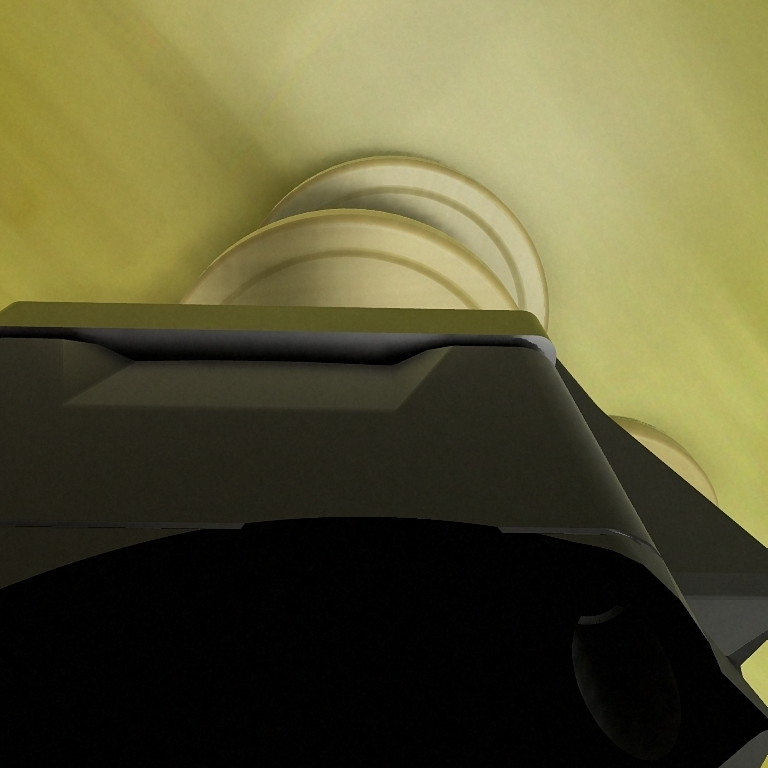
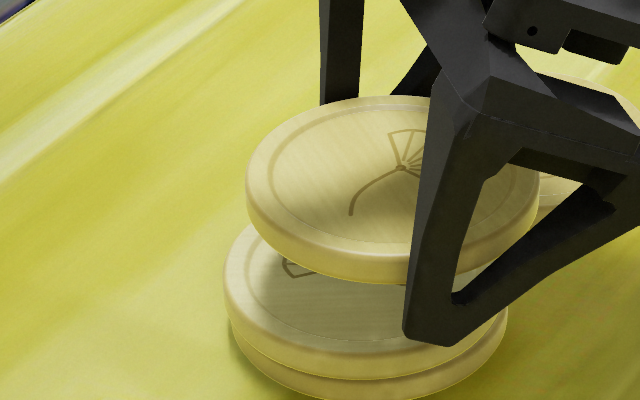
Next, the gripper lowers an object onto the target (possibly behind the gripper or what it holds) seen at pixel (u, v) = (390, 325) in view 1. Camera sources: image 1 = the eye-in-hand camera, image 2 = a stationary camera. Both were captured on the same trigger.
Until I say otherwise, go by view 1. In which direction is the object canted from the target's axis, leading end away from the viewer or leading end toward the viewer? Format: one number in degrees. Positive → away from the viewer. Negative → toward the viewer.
0

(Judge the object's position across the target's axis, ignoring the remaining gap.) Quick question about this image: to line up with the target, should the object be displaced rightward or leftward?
It should be displaced rightward.

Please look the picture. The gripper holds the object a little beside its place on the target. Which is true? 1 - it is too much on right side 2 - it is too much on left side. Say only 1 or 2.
2

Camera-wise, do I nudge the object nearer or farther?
nearer

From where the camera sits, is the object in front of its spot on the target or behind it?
behind
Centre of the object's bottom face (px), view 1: [351, 392]
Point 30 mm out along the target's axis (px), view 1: [392, 373]
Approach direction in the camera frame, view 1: [0.00, -0.40, 0.91]
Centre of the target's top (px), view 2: [362, 265]
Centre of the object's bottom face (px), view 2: [392, 199]
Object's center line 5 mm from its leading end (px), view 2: [391, 184]
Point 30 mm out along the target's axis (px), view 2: [360, 175]
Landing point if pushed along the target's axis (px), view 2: [392, 279]
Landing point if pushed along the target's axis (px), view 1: [355, 347]
